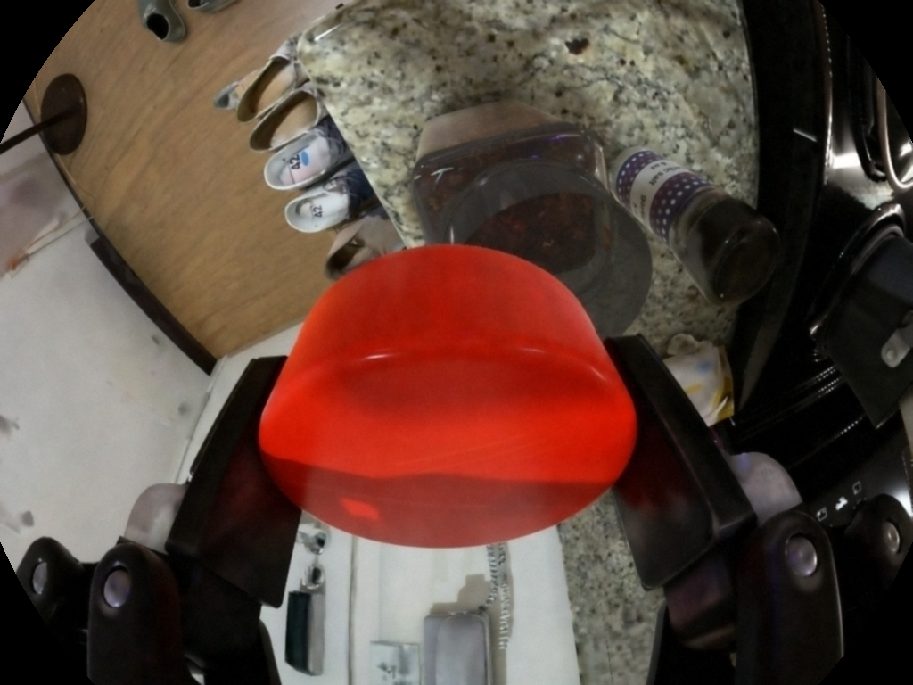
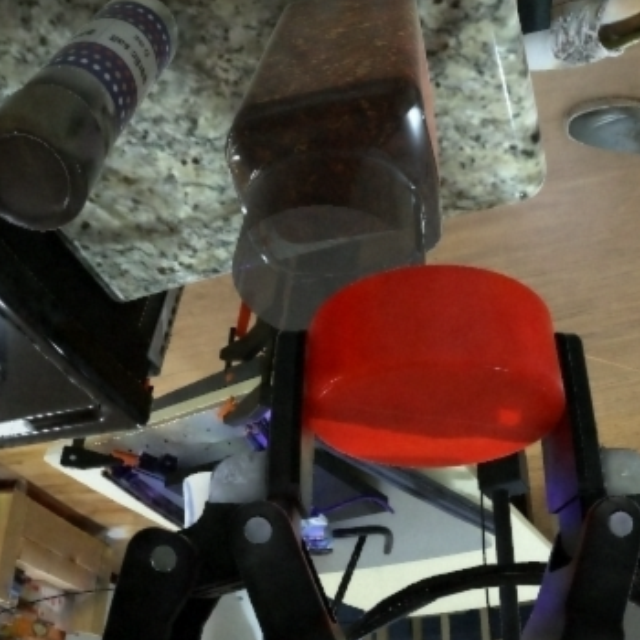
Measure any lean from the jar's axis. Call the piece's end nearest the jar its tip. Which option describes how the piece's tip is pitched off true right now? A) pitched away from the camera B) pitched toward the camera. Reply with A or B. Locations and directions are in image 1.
A

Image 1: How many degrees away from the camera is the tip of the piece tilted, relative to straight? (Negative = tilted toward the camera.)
5.7°

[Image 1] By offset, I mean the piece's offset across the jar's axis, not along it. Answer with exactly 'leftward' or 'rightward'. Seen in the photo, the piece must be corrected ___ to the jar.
rightward

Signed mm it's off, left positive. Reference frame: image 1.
25 mm

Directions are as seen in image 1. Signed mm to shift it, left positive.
-25 mm
